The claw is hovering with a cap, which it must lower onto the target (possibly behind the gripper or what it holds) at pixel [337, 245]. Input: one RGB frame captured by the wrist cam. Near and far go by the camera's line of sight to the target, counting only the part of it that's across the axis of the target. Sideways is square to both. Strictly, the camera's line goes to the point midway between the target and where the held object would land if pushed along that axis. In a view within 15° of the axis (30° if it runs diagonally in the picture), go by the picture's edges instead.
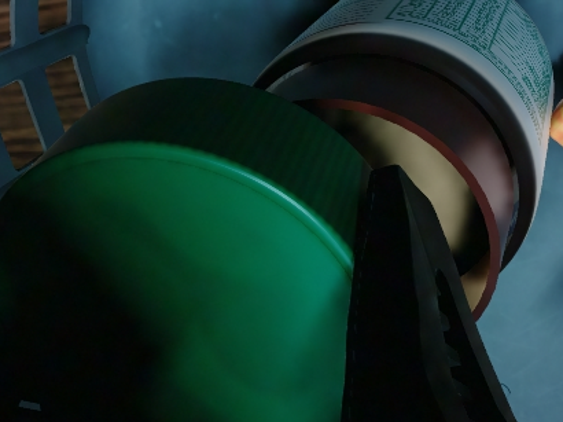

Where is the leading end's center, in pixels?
(215, 259)
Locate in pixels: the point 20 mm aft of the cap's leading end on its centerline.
(178, 328)
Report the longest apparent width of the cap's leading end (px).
380 px
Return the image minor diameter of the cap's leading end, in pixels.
300 px
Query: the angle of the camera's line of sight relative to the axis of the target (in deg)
37 deg
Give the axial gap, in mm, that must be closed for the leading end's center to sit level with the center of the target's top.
16.5 mm
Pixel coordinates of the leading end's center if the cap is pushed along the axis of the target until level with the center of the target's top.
(250, 214)
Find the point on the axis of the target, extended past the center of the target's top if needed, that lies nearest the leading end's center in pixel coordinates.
(309, 295)
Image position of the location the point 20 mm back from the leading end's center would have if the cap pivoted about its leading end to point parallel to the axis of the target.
(163, 326)
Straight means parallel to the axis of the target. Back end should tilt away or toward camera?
away
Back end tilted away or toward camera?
toward
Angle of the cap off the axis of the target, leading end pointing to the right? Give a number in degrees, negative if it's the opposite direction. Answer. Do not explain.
-7
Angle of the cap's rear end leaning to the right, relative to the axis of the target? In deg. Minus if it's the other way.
7
